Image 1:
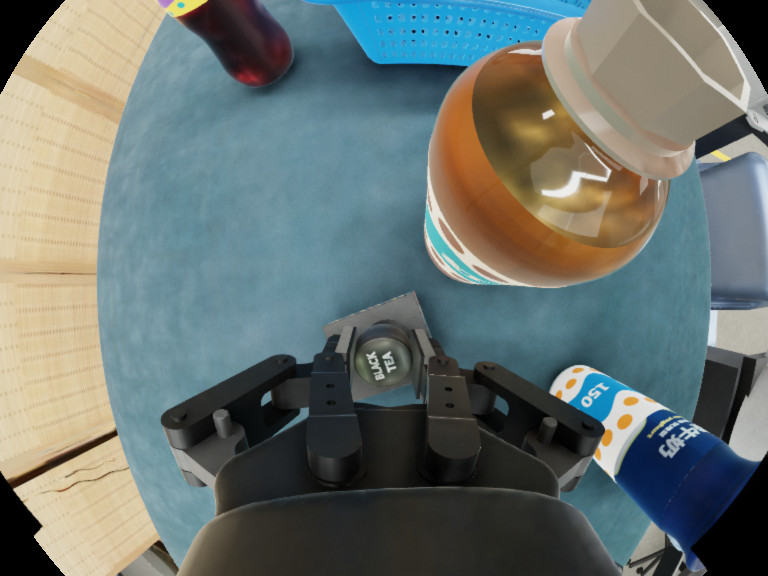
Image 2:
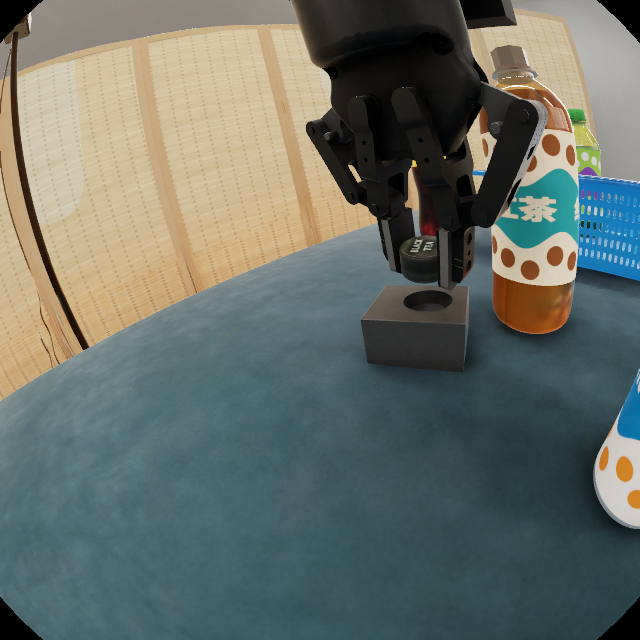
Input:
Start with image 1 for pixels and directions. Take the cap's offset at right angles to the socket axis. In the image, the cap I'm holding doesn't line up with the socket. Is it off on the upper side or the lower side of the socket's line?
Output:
upper
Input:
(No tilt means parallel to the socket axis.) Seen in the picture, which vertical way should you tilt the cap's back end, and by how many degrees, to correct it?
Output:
Up, 12°
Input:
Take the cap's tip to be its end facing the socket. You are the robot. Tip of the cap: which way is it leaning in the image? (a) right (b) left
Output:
b
